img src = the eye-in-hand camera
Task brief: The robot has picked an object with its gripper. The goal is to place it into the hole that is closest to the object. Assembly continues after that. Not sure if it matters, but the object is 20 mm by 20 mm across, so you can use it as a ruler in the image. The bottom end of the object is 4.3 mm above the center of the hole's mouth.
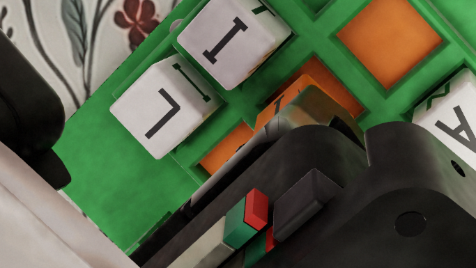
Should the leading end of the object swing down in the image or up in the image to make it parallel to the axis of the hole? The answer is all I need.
down

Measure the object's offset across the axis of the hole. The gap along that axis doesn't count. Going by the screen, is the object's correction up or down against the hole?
The correction is up on the screen.

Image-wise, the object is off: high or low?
Low

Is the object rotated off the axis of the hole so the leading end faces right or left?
left

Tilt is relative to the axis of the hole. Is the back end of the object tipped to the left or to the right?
right

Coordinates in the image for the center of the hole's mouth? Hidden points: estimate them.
(312, 108)

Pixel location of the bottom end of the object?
(305, 116)

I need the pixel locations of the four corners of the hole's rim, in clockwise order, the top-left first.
(255, 105), (312, 51), (369, 112), (311, 163)

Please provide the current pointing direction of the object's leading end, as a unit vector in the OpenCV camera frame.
[0.01, -0.46, 0.89]

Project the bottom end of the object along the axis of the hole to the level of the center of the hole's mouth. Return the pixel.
(308, 112)
